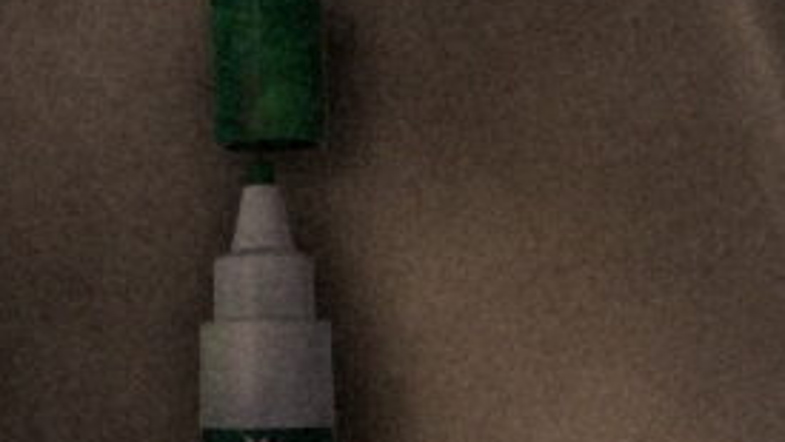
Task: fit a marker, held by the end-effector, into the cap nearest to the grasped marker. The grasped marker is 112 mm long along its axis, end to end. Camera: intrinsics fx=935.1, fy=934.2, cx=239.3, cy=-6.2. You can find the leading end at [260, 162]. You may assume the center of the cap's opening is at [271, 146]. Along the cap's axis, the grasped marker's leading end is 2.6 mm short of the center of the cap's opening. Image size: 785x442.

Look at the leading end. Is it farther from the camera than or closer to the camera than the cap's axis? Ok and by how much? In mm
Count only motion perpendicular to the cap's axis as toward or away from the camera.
Can't tell exactly from this view: probably between 5.0 mm closer and 9.0 mm farther. A closer look or another angle would help.
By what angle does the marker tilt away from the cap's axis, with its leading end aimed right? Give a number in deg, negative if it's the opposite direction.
0
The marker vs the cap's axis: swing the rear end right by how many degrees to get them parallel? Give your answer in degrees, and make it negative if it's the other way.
0
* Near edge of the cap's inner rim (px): [271, 139]
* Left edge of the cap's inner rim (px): [223, 147]
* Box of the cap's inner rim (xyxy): [224, 139, 319, 152]
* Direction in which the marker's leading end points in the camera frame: [-0.02, -0.92, 0.39]
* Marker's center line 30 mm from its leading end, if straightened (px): [268, 386]
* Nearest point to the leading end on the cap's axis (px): [272, 164]
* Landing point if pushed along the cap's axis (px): [260, 144]
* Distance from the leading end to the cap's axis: 3.3 mm
